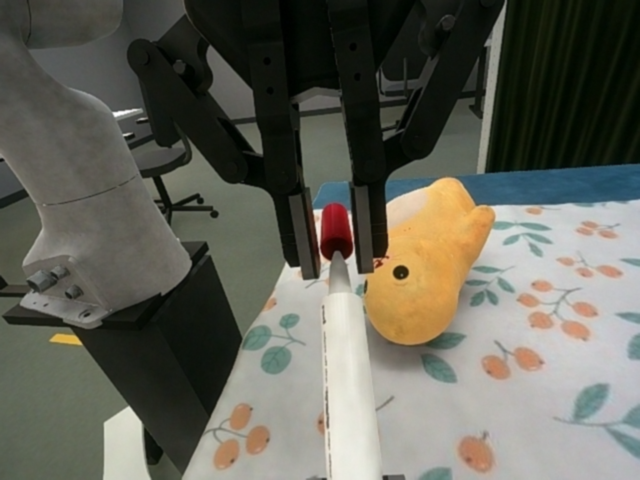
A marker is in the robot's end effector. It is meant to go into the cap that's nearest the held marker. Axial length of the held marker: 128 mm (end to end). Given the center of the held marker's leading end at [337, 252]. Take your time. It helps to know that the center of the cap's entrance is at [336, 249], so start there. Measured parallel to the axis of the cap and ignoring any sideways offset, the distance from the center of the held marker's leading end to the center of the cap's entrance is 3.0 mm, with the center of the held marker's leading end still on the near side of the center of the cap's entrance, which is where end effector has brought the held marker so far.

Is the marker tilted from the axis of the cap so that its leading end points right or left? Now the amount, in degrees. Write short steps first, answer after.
Leading end at [337, 252]
50 mm back along its center line: [345, 359]
If it were straight, that would be at [342, 333]
The difference has a component of 1.5 px right
At about 2.77 px/mm, that's 1.5 / 2.77 = 0.5 mm
Its tail end leans asin(0.5 / 50) = 1° that way, so its leading end points left
Final answer: Left, 1°
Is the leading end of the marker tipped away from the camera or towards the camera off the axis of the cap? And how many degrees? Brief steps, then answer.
If it were straight, the marker would be seen about 34° from end-on
It's seen about 55° from end-on
Its tail end leans 55 - 34 = 21° away from the camera, so its leading end points towards the camera
Final answer: Towards, 21°
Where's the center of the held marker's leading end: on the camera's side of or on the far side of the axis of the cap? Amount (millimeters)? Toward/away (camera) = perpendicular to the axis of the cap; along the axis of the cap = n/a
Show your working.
Leading end at [337, 252], cap at [336, 249]
Gap along the axis ≈ 3.0 mm
Pushed straight in, it lands at [336, 248]
Its miss has a component of 0.8 px towards the camera
Scale that way ≈ 1.73 px/mm
Offset = 0.8 / 1.73 = 0.5 mm
Final answer: Camera's side, 0.5 mm
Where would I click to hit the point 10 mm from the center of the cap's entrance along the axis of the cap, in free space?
[337, 261]
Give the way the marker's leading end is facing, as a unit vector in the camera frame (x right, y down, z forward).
[-0.03, -0.79, 0.61]
